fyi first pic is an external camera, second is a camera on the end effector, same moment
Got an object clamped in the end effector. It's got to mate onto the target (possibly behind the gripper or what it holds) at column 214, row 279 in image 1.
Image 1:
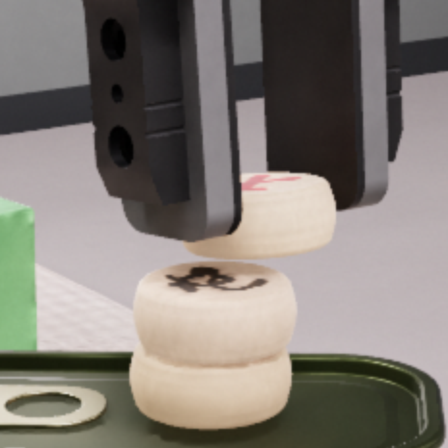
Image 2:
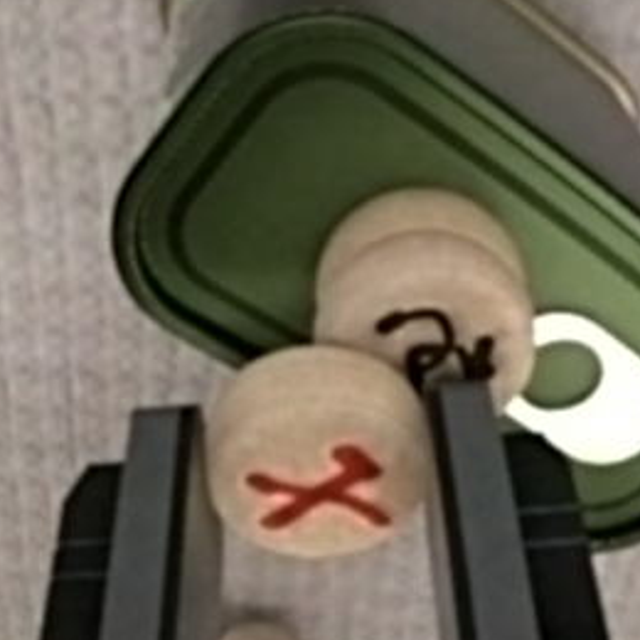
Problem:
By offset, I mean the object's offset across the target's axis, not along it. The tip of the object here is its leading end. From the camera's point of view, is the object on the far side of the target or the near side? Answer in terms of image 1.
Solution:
The far side
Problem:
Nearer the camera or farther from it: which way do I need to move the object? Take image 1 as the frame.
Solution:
Nearer the camera.
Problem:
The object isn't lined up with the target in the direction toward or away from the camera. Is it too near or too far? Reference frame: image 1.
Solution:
Too far
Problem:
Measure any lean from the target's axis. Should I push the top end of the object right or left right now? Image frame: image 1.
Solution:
Right
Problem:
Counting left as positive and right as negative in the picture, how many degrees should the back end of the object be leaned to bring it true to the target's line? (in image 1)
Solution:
-3°
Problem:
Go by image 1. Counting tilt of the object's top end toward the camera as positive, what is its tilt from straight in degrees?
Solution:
-4°
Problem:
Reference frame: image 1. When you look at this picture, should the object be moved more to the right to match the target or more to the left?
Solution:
left
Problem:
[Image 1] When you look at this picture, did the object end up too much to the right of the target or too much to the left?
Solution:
right
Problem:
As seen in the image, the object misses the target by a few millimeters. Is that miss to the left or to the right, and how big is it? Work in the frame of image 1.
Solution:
To the right, 6.8 mm
